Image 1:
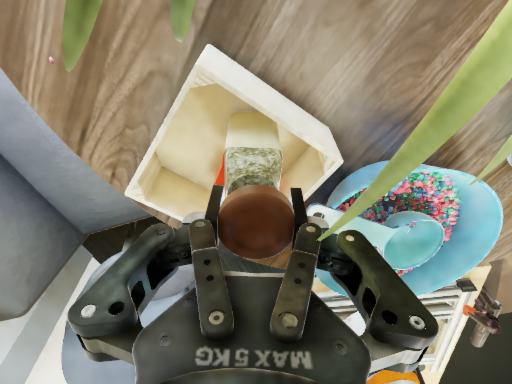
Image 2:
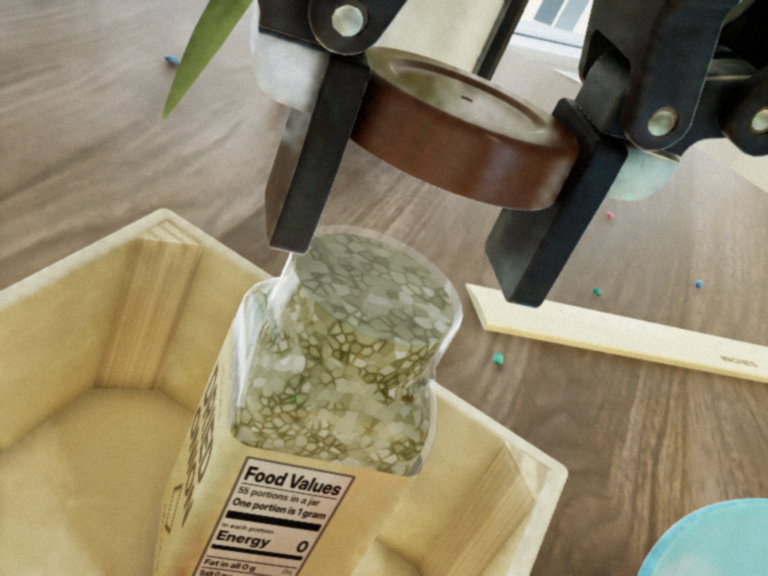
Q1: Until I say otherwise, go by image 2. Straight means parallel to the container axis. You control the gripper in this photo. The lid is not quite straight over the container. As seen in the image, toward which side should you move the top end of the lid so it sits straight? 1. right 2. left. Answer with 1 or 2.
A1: 1
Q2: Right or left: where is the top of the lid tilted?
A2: left
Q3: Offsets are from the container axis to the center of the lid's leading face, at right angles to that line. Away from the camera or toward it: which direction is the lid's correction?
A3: Toward the camera.
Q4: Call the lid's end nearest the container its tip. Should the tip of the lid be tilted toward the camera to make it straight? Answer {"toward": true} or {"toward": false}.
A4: {"toward": false}
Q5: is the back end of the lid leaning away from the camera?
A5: yes
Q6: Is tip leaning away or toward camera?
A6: toward
